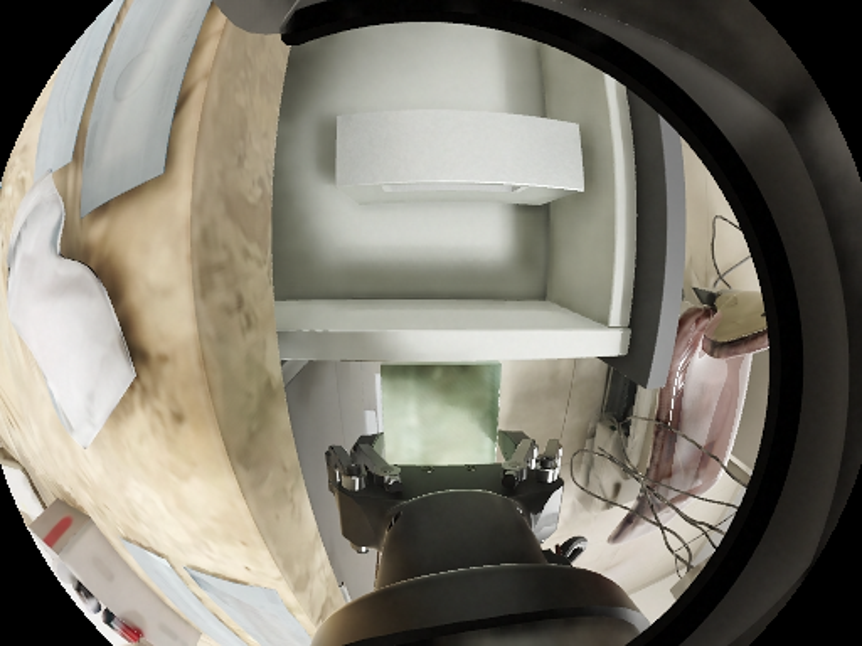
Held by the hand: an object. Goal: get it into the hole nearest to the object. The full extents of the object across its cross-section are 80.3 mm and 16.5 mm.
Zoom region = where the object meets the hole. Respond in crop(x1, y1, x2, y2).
crop(210, 140, 690, 620)
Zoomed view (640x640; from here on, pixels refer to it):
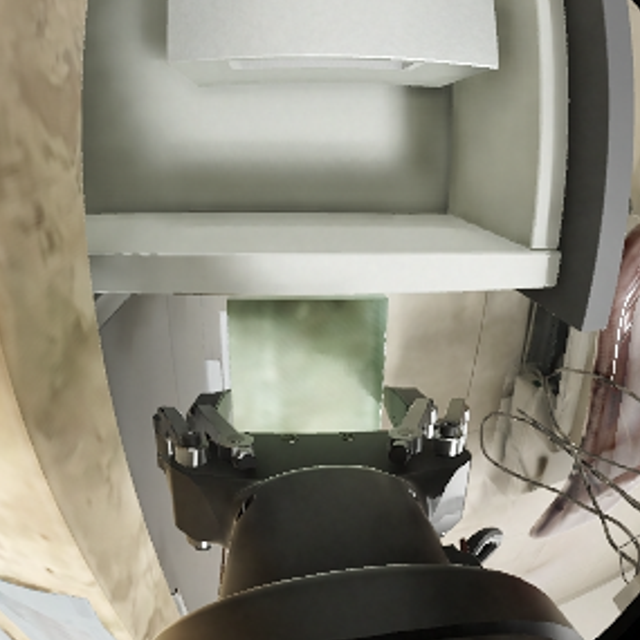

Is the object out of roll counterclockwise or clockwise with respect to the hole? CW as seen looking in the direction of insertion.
counterclockwise

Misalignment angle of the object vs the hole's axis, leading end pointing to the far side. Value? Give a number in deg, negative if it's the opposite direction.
7
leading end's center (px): (307, 295)
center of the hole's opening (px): (326, 63)
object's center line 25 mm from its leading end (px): (307, 341)
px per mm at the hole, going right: 2.1
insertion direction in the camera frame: [-0.02, -0.97, -0.23]
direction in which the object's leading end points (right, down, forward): [-0.01, -0.99, -0.11]
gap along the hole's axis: 114.0 mm
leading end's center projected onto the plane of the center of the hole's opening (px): (303, 63)
